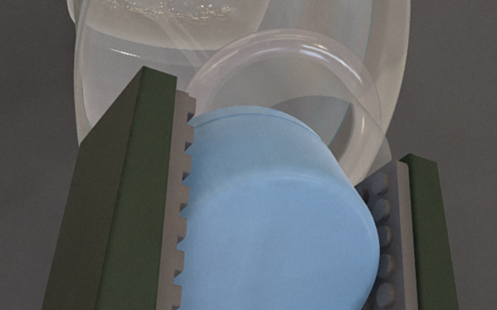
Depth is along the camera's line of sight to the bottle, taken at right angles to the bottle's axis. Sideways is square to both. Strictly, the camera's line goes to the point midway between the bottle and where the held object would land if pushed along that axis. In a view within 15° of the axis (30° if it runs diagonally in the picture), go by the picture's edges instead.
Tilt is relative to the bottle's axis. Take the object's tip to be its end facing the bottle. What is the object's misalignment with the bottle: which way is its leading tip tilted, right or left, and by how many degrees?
Left, 2 degrees
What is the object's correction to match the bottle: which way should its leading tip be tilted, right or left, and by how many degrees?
Right, 2 degrees
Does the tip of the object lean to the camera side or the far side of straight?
It leans to the camera side, by 4°.
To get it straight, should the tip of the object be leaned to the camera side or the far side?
Lean it 4° to the far side.
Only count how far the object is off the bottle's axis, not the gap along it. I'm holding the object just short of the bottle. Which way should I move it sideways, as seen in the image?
Right.
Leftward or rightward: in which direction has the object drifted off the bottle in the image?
Leftward
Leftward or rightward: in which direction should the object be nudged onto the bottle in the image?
Rightward
